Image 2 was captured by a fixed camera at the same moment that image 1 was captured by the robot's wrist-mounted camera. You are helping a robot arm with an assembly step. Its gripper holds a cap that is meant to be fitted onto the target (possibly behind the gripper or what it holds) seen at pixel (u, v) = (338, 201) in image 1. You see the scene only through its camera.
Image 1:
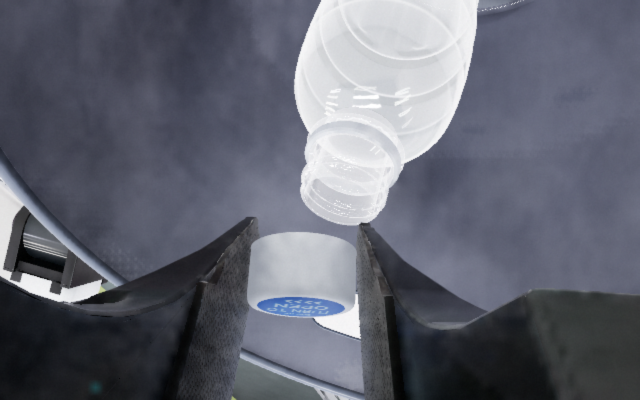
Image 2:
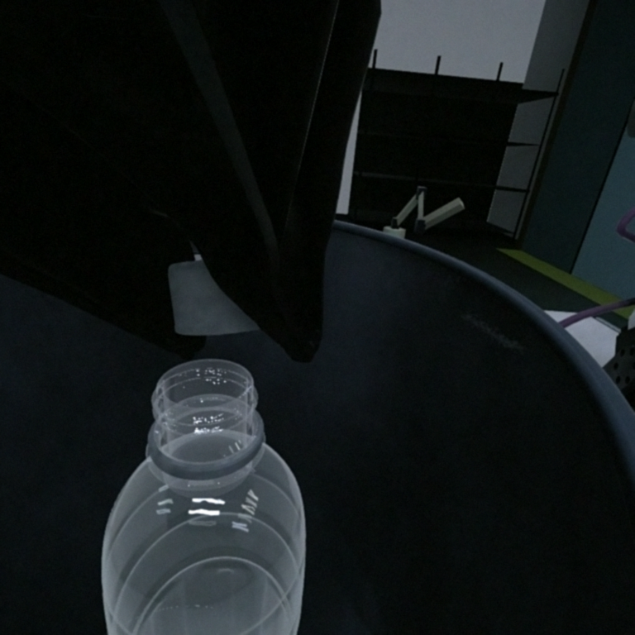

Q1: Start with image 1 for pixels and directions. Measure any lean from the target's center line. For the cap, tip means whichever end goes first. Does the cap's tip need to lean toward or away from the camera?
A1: It needs to lean away from the camera.
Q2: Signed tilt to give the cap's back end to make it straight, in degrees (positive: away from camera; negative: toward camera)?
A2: -9.3°
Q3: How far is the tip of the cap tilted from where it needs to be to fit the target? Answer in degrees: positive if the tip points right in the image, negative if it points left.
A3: -15.4°
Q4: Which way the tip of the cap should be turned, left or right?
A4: It should be turned to the right.
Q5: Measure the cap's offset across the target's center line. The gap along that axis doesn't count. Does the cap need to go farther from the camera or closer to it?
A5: Closer to the camera, by 7 mm.
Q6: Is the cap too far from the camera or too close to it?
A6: Too far from the camera, by 7 mm.
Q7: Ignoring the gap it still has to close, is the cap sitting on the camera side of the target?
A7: No
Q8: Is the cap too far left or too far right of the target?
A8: left
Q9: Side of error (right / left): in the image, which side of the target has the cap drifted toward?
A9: Left
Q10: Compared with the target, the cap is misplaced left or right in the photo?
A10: Left
